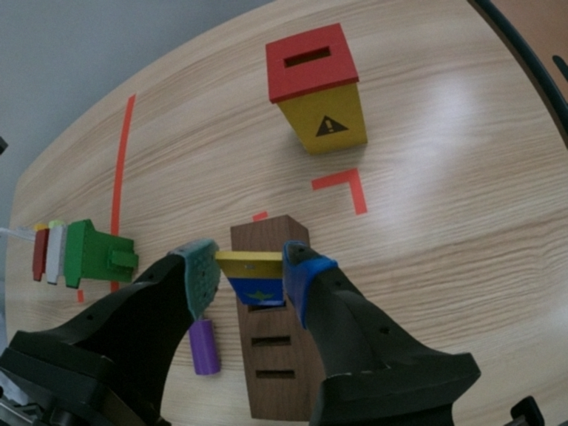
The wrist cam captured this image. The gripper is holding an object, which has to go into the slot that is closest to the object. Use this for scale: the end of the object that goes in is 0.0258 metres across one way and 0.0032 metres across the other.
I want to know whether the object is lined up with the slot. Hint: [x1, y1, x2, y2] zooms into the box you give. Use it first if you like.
[130, 190, 330, 390]
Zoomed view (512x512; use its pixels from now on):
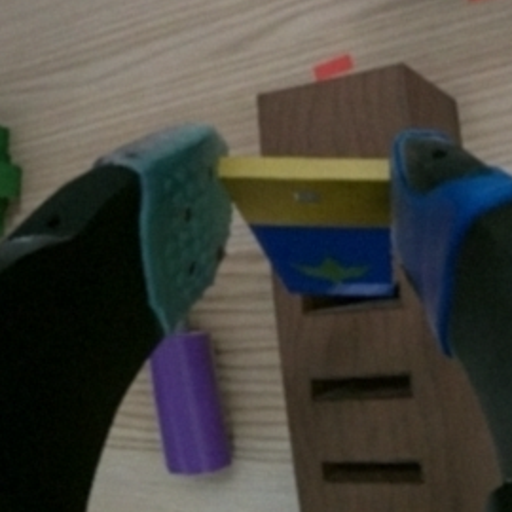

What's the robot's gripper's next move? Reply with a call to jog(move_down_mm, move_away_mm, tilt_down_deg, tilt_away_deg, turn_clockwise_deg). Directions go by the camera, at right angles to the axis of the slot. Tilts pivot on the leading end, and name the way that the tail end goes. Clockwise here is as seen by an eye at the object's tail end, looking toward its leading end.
jog(3.0, 4.3, 14, 22, -4)

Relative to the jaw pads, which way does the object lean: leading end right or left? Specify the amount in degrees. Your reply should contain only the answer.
2° right
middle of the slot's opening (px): (348, 299)
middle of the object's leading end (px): (341, 288)
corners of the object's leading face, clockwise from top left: (289, 281), (393, 283), (393, 296), (288, 293)
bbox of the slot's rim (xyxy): [299, 282, 401, 315]
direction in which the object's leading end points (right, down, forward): [0.01, 0.53, 0.85]
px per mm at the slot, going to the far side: 3.5
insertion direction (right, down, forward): [0.35, 0.24, 0.91]
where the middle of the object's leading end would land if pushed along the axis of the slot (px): (361, 286)
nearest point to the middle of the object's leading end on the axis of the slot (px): (327, 303)
